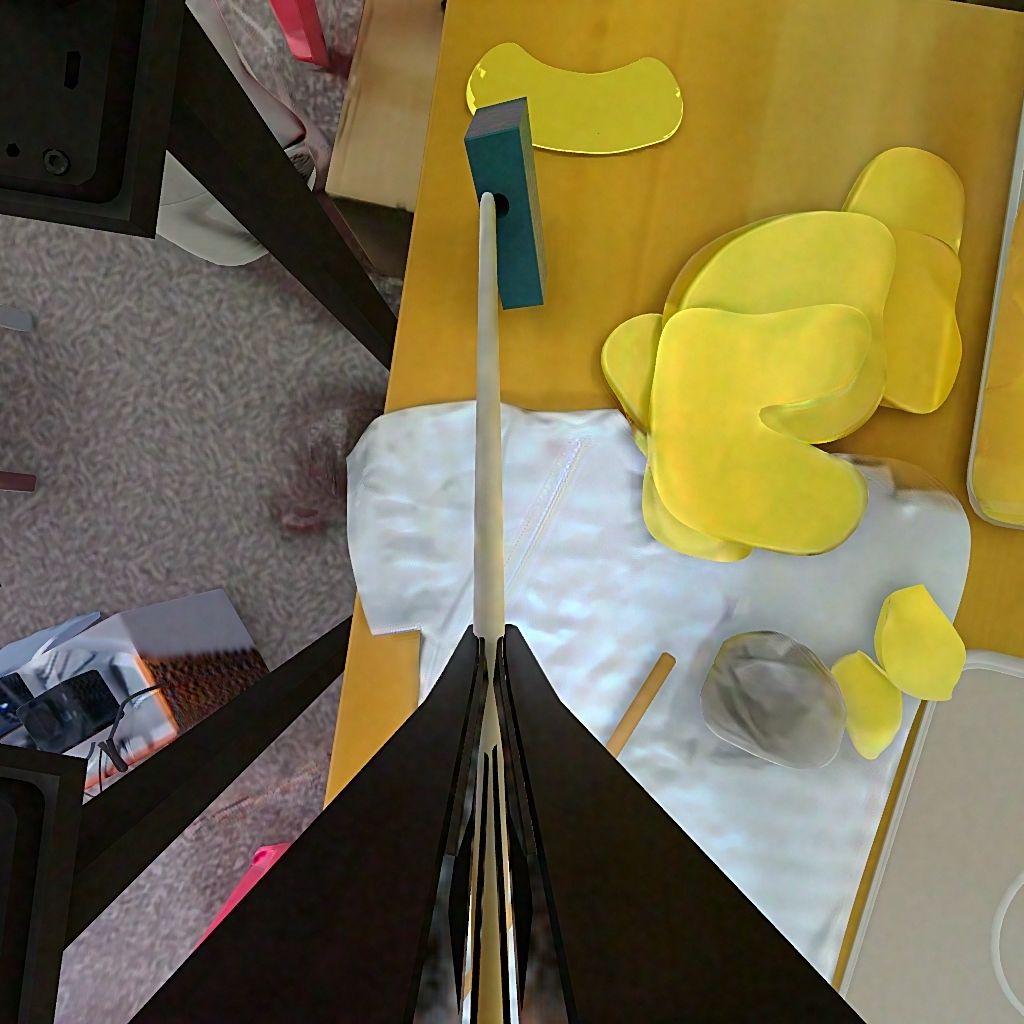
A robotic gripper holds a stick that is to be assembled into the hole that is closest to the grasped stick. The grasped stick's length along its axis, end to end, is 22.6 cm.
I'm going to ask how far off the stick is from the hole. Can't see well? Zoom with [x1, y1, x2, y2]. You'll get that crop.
[410, 130, 560, 280]
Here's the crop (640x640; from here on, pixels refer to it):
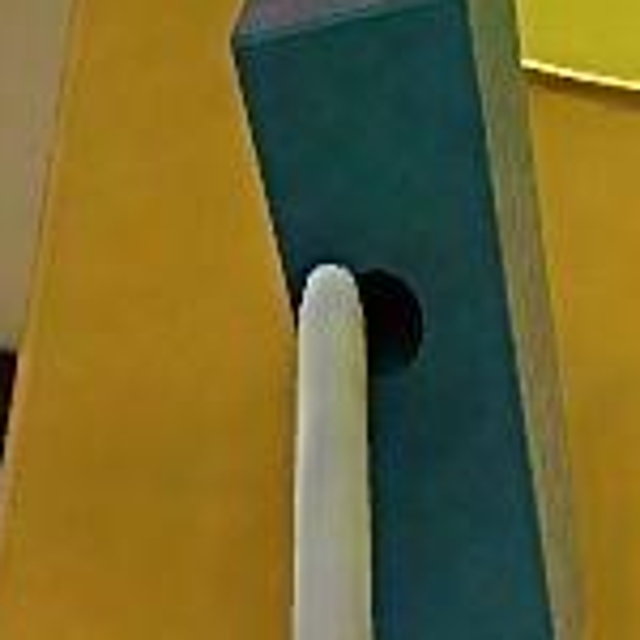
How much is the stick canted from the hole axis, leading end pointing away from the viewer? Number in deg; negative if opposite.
-11
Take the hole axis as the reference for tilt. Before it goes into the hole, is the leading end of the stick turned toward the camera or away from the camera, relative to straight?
toward
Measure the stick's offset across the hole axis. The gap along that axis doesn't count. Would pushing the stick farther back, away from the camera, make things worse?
No
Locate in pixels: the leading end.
(331, 282)
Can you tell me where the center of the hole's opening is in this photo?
(378, 325)
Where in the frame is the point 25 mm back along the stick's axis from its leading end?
(332, 535)
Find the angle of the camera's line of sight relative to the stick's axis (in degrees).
35 degrees
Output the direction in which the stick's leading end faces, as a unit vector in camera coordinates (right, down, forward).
[-0.02, -0.96, 0.27]
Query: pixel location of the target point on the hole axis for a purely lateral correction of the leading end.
(368, 362)
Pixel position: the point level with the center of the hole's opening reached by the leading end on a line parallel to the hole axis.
(342, 245)
